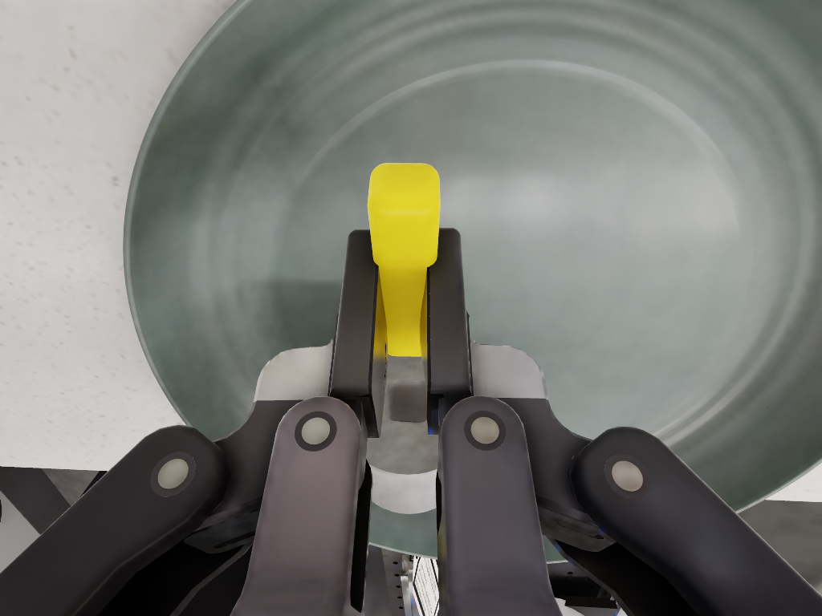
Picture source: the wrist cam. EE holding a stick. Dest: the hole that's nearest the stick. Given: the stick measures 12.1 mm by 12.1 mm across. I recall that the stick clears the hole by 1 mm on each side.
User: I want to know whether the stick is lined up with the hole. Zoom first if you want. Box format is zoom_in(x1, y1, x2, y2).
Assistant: zoom_in(300, 170, 570, 440)
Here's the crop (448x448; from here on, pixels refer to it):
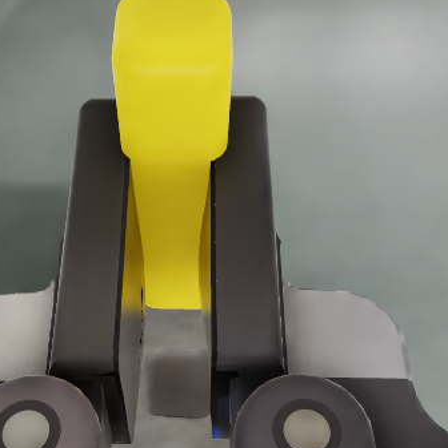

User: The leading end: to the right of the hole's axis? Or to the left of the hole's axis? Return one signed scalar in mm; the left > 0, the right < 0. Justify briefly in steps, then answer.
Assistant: Leading end at (178, 281), hole at (179, 381)
Gap along the axis ≈ 30.0 mm
Pushed straight in, it lands at (179, 369)
Its miss has a component of 0.2 px to the left
Scale that way ≈ 5.34 px/mm
Offset = 0.2 / 5.34 = 0.0 mm
=> 0.0

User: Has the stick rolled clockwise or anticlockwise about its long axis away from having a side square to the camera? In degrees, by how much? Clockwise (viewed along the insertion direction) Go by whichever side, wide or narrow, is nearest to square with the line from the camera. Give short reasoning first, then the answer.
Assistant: Across its leading end, its midline runs from (142, 280) to (214, 281)
Square to the camera, that would run from (142, 282) to (214, 280)
So it's rolled about 2° clockwise
=> 2 deg clockwise

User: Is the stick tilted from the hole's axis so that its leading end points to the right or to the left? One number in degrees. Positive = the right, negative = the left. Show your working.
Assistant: Leading end at (178, 281)
50 mm back along its center line: (172, 37)
If it were straight, that would be at (173, 15)
The difference has a component of 1.2 px to the left
At about 9.71 px/mm, that's 1.2 / 9.71 = 0.1 mm
Its tail end leans asin(0.1 / 50) = 0° that way
=> 0

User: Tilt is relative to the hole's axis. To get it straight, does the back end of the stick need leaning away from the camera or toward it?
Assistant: Away from the camera

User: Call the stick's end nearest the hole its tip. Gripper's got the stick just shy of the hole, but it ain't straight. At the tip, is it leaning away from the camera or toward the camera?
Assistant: Away

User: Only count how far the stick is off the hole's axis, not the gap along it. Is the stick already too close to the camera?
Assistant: No

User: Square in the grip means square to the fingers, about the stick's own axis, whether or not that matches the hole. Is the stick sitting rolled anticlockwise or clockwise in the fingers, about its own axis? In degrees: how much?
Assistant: 1 deg clockwise

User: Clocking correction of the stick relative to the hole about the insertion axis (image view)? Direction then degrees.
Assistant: CW 3 deg

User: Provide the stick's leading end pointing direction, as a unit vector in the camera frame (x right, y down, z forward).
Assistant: [0.00, 0.56, 0.83]

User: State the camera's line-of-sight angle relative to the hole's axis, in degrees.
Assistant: 26

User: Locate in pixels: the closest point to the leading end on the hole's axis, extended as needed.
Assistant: (178, 294)

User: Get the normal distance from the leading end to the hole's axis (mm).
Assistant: 2.5
